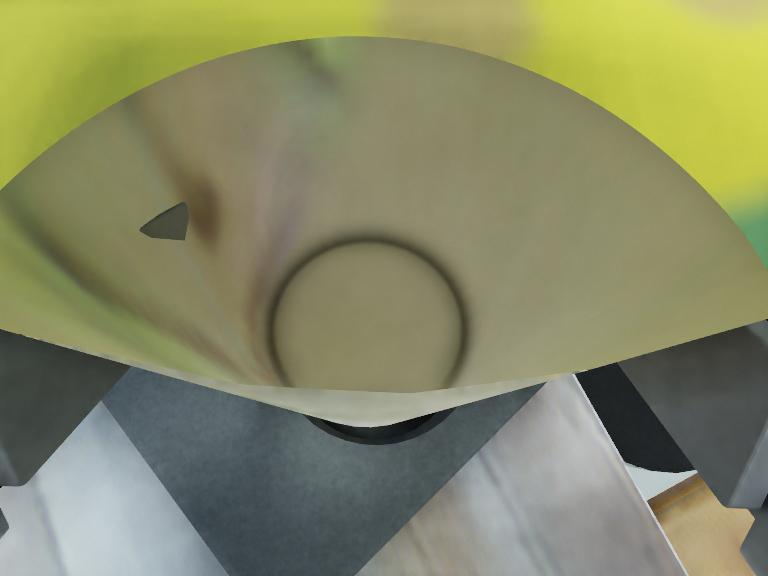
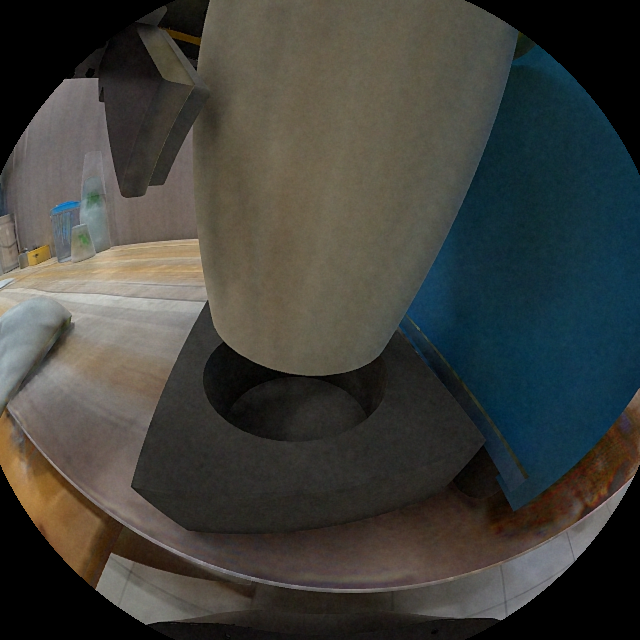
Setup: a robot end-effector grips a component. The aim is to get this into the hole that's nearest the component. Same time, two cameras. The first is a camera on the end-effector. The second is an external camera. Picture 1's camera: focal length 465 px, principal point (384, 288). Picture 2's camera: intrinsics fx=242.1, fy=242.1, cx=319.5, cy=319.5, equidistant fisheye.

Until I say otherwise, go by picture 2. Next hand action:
Tilt the component's upper end 7° left and 5° away from the camera, pivoting on its leading end. Shift the component 0.0019 m left and 0.0021 m towards the camera. Then push it straight in.
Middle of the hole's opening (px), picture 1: (377, 335)
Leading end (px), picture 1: (367, 323)
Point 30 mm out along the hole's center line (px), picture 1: (379, 314)
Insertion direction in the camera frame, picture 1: [-0.03, 0.27, 0.96]
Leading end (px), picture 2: (301, 315)
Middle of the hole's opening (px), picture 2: (295, 363)
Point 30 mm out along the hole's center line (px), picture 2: (295, 278)
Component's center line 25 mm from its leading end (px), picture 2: (315, 237)
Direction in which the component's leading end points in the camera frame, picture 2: [-0.18, 0.83, 0.53]
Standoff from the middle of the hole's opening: 0.0172 m
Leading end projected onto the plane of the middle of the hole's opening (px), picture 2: (300, 359)
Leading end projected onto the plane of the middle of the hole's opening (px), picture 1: (367, 334)
